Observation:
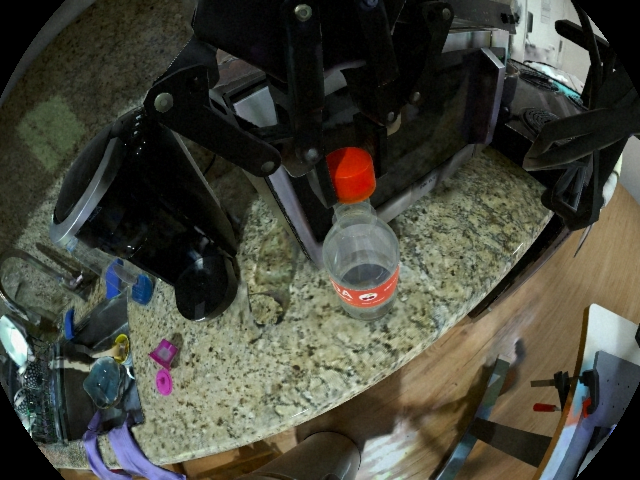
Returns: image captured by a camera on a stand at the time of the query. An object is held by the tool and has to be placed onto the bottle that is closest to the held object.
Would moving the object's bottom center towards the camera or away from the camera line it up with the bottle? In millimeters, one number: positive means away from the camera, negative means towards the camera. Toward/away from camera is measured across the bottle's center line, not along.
2.8

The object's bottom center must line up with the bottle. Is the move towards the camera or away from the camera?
away

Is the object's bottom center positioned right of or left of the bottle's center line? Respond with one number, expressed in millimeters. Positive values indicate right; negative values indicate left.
2.1

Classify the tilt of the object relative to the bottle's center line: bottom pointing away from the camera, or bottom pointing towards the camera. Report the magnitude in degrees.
towards, 2°

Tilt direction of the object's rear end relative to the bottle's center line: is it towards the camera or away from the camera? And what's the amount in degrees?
away, 2°

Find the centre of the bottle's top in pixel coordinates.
(354, 217)

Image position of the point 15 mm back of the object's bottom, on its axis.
(347, 167)

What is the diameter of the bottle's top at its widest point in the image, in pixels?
45 px

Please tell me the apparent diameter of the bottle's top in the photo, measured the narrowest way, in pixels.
35 px

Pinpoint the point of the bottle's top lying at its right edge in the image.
(376, 213)

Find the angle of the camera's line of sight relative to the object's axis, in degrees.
48°

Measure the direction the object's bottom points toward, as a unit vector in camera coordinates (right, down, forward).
[0.25, 0.56, 0.79]

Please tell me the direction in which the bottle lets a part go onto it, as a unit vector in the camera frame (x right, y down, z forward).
[0.23, 0.53, 0.81]

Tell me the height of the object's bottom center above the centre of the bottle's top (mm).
34.6 mm

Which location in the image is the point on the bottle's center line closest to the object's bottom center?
(347, 183)

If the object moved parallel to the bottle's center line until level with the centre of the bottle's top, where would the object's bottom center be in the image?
(357, 219)
